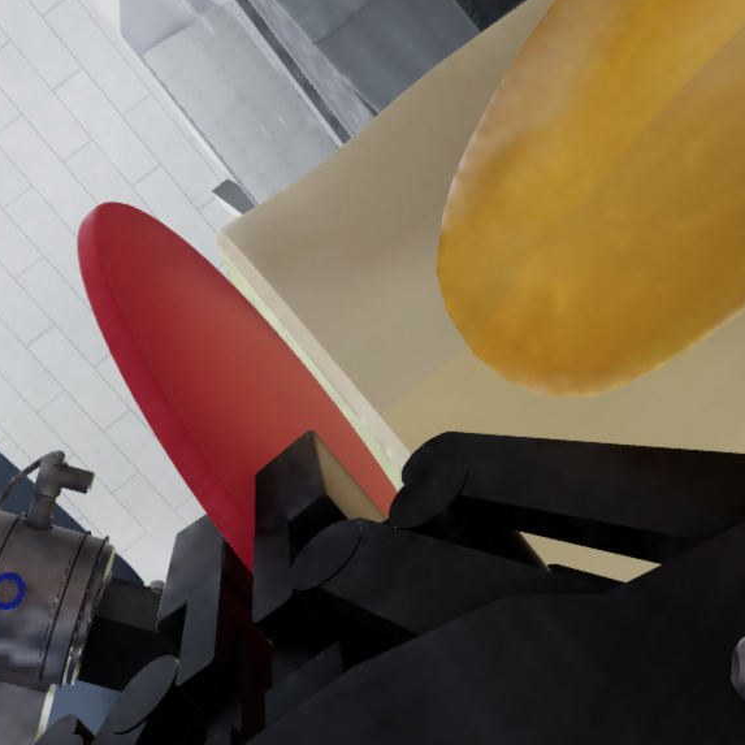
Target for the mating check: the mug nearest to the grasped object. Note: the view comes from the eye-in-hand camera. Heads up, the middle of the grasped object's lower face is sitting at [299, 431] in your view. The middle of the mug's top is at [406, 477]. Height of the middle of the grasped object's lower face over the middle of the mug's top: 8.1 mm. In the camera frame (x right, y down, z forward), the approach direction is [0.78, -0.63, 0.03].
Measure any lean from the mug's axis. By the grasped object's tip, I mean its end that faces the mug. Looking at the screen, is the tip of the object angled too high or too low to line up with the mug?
Too low

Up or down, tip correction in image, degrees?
Up 2°

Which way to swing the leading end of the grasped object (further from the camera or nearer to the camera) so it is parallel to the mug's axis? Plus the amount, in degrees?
Further, 8°
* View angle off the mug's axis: 90°
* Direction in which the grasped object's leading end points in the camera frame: [0.77, -0.63, -0.11]
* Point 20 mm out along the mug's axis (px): [302, 564]
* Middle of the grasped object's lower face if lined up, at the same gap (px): [364, 512]
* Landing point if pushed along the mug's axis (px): [341, 397]
